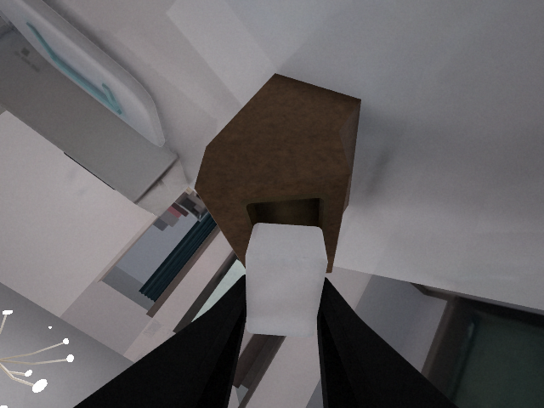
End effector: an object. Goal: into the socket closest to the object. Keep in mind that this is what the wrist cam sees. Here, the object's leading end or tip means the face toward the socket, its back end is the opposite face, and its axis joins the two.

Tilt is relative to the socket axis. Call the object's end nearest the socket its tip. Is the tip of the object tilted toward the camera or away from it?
away
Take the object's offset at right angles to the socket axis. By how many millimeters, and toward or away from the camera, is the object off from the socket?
9.0 mm away from the camera.
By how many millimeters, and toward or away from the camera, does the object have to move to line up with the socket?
9.0 mm toward the camera.
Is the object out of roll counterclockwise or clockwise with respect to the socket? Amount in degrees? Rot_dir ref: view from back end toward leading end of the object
8 deg clockwise
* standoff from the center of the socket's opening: 14.3 mm
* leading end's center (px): (283, 265)
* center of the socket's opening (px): (287, 232)
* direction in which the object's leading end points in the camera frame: [0.09, -0.49, 0.87]
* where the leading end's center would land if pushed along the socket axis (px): (283, 240)
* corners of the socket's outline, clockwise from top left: (241, 204), (324, 197), (320, 253), (263, 256)
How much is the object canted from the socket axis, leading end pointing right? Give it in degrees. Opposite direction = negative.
3
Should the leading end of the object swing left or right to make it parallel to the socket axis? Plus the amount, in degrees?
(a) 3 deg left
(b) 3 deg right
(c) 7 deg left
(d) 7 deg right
a
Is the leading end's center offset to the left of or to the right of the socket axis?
left
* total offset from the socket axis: 9.3 mm
